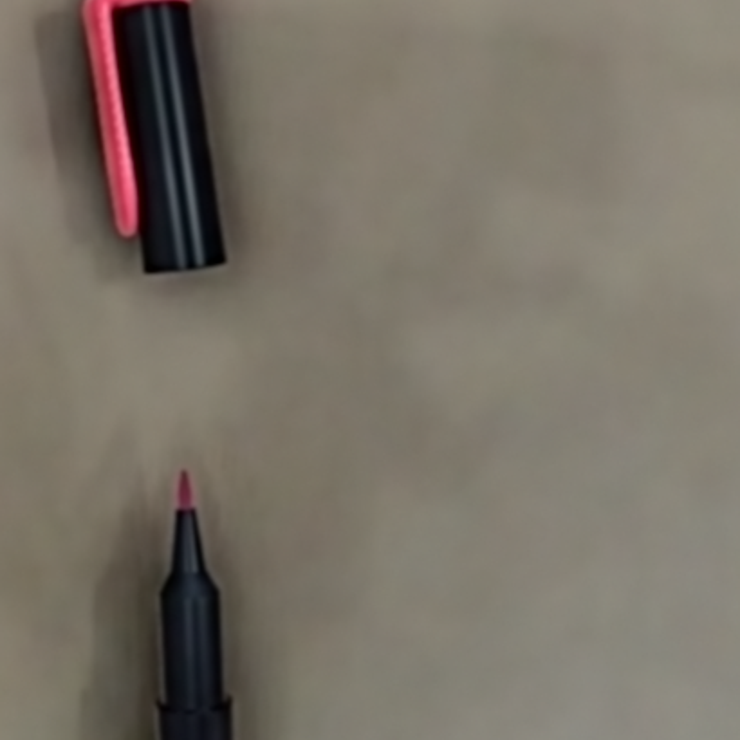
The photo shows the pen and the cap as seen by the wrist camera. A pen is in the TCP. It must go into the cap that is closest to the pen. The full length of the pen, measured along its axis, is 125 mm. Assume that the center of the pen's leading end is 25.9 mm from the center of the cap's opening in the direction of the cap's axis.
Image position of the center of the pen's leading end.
[183, 469]
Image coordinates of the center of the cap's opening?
[185, 268]
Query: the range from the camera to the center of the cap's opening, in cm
14.6 cm
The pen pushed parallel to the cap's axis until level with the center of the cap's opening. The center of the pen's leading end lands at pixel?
[155, 273]
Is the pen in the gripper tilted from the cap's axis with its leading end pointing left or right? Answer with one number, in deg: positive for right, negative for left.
5
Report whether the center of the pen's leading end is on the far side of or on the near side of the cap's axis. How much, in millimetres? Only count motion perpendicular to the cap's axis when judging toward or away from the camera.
Can't tell exactly from this view: somewhere between 14.0 mm to the near side and 1.0 mm to the far side. A closer look or another angle would help.
